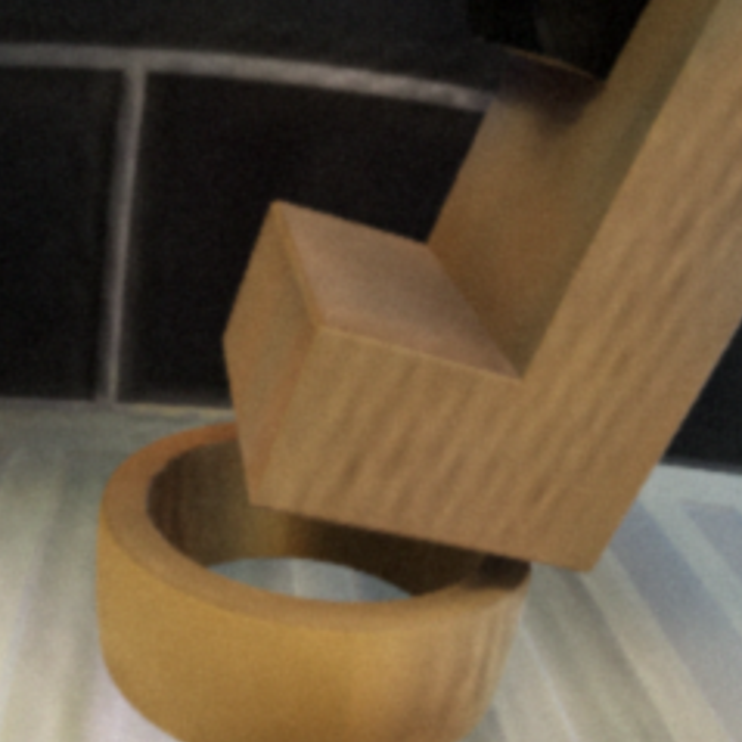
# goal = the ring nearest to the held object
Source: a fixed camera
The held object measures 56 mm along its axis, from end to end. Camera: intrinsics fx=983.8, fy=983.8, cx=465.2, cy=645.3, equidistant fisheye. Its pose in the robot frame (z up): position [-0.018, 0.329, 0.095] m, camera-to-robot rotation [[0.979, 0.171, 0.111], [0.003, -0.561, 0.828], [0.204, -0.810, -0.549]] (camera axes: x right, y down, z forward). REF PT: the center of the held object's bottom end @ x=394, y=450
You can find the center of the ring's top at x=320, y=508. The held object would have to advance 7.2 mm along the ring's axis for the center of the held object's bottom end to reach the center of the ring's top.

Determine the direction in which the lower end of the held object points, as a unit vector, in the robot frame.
[-0.21, 0.05, -0.98]
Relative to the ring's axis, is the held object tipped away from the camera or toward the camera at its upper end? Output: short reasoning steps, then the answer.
If it were straight, the held object would be seen about 67° from end-on
It's seen about 65° from end-on
Its upper end leans 67 - 65 = 2° toward the camera, so its lower end points away from the camera
So: toward
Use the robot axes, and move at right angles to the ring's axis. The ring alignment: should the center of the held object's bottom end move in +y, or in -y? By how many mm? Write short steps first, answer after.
Move right ≈ -5.6 mm, along [1.00, 0.03, 0.00]
Move away from the camera ≈ 0.7 mm, along [-0.03, 1.00, 0.00]
y: -5.6 × 0.03 + 0.7 × 1.0 = 0.5 mm
So: 0.5 mm +y
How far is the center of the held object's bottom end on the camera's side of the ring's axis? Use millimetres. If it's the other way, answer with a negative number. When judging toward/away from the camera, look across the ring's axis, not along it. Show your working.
Lower end at x=394, y=450, ring at x=320, y=508
Gap along the axis ≈ 7.2 mm
Pushed straight on, it lands at x=381, y=522
Its miss has a component of 3.7 px toward the camera
Scale that way ≈ 5.04 px/mm
Offset = 3.7 / 5.04 = 0.7 mm
So: +0.7
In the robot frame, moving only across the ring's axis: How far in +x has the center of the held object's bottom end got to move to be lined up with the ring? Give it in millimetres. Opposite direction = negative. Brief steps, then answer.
Move right ≈ -5.6 mm, along [1.00, 0.03, 0.00]
Move away from the camera ≈ 0.7 mm, along [-0.03, 1.00, 0.00]
x: -5.6 × 1.0 + 0.7 × -0.03 = -5.6 mm
So: -5.6
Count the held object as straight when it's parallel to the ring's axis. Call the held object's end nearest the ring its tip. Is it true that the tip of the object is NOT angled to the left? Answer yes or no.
no
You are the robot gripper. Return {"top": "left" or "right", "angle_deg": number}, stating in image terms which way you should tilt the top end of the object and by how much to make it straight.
{"top": "left", "angle_deg": 12}
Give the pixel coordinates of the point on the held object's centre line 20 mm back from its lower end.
x=489, y=244
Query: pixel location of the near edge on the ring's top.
x=293, y=630
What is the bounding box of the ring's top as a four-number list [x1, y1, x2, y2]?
[99, 421, 534, 636]
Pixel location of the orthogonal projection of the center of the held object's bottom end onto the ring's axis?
x=331, y=436
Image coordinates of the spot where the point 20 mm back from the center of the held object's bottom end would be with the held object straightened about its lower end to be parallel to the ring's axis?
x=439, y=227
